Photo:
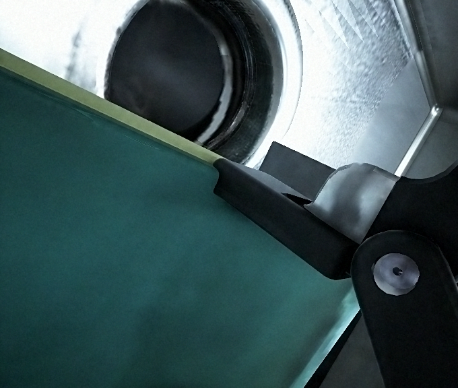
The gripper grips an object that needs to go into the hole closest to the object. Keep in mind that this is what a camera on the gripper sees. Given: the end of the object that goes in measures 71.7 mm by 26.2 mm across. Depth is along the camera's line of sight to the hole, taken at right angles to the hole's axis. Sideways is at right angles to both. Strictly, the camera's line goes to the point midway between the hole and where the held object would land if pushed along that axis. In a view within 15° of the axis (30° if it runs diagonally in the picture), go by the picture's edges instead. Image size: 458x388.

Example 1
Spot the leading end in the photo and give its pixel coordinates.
(325, 308)
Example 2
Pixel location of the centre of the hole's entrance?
(321, 321)
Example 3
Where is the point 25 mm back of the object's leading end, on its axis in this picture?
(280, 298)
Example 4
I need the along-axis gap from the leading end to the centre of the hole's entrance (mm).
17.9
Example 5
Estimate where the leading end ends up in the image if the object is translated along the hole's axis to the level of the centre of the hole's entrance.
(342, 303)
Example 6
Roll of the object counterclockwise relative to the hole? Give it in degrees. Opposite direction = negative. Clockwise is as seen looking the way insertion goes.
-4
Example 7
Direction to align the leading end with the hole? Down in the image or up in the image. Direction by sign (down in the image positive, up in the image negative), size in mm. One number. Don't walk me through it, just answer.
+4.4
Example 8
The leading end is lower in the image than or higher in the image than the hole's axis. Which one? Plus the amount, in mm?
4.4 mm higher
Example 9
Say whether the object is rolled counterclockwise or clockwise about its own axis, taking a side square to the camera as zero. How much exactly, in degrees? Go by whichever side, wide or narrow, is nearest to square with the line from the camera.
33° clockwise
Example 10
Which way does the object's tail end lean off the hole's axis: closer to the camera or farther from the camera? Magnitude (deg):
10° farther
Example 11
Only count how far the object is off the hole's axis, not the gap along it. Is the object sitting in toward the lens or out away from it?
in
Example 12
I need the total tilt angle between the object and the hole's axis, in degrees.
20
